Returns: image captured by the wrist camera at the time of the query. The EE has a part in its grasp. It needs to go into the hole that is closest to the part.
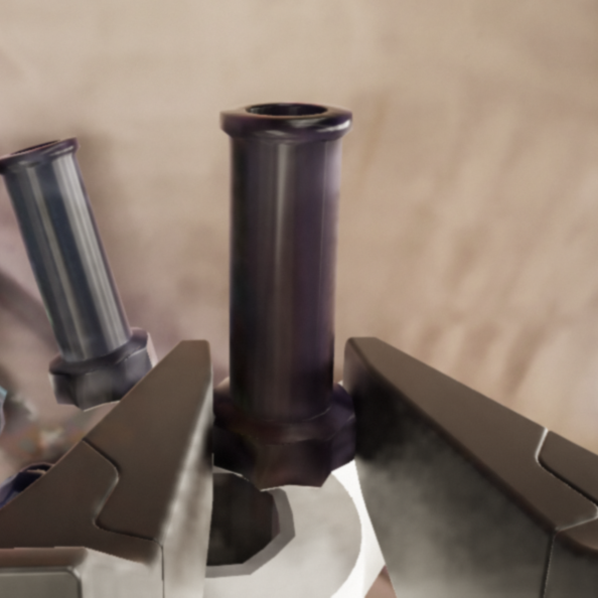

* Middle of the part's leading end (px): [280, 449]
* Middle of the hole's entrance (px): [208, 515]
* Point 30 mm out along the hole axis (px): [208, 323]
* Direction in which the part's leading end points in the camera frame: [0.01, 0.96, 0.28]

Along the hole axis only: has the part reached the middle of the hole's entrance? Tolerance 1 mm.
No
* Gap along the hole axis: 13.3 mm
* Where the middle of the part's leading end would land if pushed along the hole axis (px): [277, 533]

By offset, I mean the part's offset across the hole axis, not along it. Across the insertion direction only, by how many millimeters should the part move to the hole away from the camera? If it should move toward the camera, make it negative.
+3.2 mm

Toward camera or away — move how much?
3.2 mm away from the camera.

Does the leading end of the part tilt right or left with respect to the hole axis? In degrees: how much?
Right, 1°

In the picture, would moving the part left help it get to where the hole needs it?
Yes

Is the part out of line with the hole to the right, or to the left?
right
